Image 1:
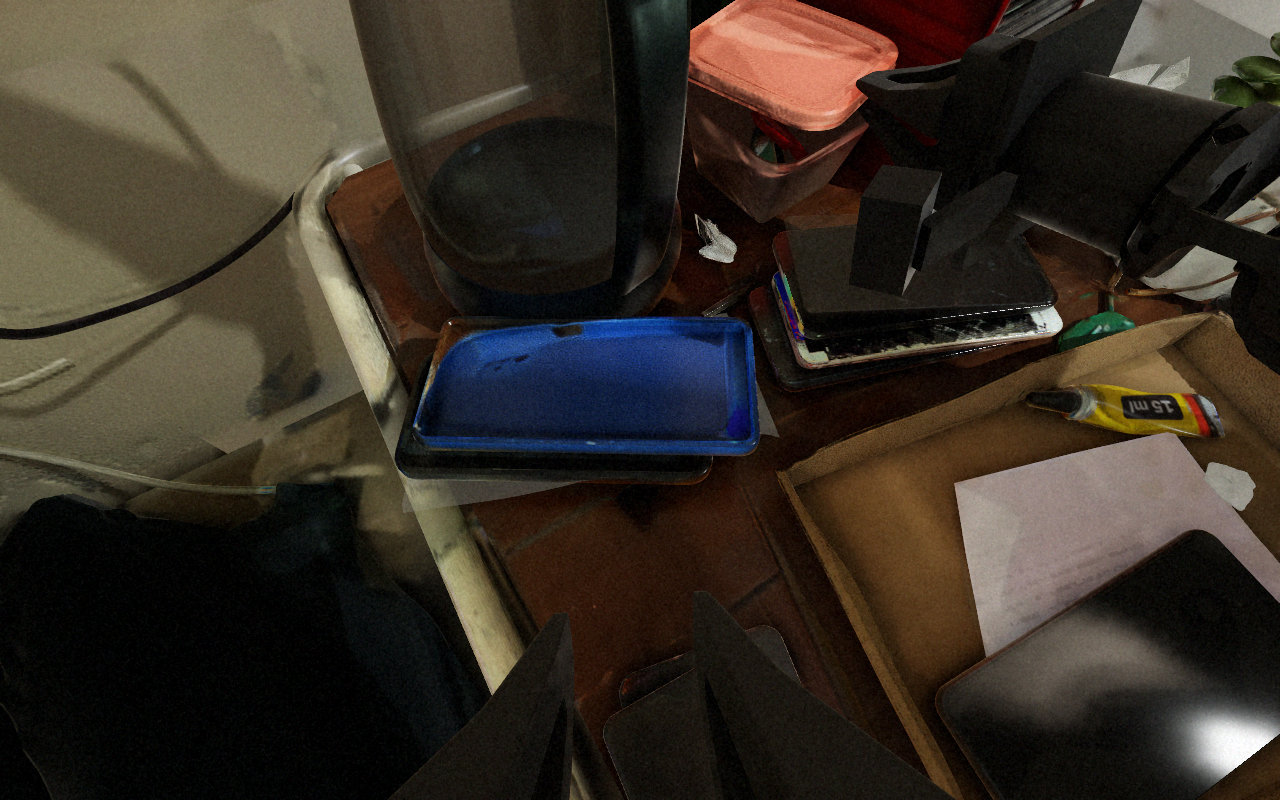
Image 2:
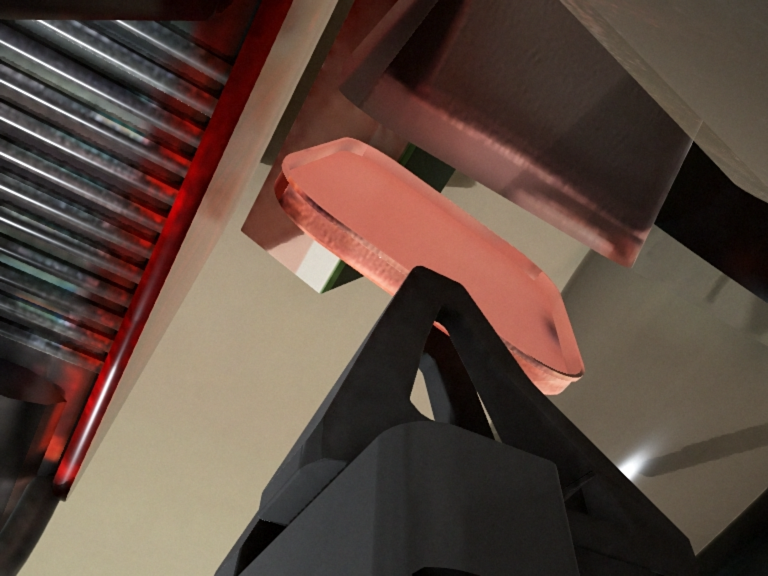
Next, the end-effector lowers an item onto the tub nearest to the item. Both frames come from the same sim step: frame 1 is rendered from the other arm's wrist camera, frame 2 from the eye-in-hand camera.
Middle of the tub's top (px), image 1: (778, 98)
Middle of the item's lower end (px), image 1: (784, 62)
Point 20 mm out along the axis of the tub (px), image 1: (785, 67)
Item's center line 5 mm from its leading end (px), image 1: (786, 53)
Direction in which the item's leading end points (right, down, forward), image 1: [-0.03, 0.51, 0.86]
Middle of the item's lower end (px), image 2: (447, 235)
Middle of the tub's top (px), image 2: (472, 152)
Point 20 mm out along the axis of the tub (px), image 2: (439, 203)
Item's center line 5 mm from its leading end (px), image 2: (438, 246)
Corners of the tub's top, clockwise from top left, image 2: (343, 57), (545, 180), (656, 287), (333, 97)
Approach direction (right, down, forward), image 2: [0.50, -0.78, -0.37]
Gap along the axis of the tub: 27.4 mm
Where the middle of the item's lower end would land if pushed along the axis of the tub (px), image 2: (493, 166)
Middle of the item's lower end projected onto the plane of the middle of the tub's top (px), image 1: (774, 106)

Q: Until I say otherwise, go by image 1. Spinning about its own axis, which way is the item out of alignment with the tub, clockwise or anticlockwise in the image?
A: It's out anticlockwise.

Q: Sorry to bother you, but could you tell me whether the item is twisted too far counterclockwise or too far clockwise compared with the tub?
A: Counterclockwise

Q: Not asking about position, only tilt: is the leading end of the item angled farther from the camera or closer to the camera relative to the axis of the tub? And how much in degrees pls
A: Closer, 3 degrees

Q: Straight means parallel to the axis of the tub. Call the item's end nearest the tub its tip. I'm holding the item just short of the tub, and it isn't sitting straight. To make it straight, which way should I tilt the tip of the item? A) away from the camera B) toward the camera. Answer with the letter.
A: A

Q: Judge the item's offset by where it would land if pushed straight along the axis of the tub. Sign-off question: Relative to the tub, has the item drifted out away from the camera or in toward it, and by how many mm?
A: In toward the camera, 8.1 mm

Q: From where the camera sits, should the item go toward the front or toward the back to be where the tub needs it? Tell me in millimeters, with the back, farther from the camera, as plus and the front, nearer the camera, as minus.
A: +8.1 mm

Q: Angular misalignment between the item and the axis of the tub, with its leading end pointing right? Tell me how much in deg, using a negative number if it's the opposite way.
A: -1

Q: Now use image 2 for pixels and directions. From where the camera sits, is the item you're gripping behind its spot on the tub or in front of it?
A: In front

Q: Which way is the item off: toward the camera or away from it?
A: Toward the camera, 1.5 mm.
